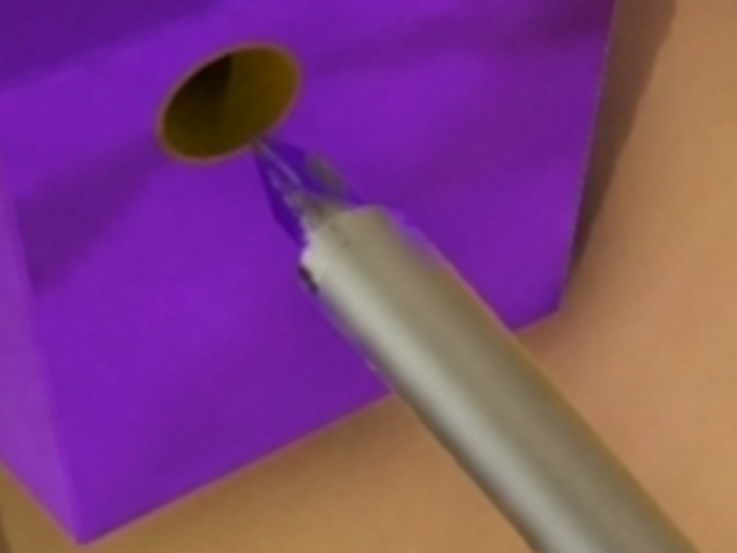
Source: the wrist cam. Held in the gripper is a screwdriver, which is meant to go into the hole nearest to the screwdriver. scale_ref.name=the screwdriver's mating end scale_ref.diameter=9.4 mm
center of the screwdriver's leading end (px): [255, 138]
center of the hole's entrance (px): [230, 104]
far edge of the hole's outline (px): [259, 136]
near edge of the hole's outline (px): [199, 69]
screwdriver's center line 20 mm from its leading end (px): [432, 342]
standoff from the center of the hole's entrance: 4.6 mm
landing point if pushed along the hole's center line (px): [209, 87]

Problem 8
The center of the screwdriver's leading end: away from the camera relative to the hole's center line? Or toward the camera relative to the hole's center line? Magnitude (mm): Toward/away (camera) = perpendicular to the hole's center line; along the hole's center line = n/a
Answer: toward, 3.1 mm

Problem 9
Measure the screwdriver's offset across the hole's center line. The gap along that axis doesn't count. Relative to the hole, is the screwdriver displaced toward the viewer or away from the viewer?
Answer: Toward the viewer

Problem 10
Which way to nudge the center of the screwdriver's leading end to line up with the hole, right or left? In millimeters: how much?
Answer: right, 0.3 mm

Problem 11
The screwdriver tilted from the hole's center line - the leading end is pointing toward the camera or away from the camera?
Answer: away

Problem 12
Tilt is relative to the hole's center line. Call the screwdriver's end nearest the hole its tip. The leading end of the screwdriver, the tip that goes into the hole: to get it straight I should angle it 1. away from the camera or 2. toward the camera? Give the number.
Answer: 2

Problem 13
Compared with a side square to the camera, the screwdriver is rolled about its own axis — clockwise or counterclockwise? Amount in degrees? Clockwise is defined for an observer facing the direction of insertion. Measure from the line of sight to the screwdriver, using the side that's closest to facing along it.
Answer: clockwise, 24 degrees

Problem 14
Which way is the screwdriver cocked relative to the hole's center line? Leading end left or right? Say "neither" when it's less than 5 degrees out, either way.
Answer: neither
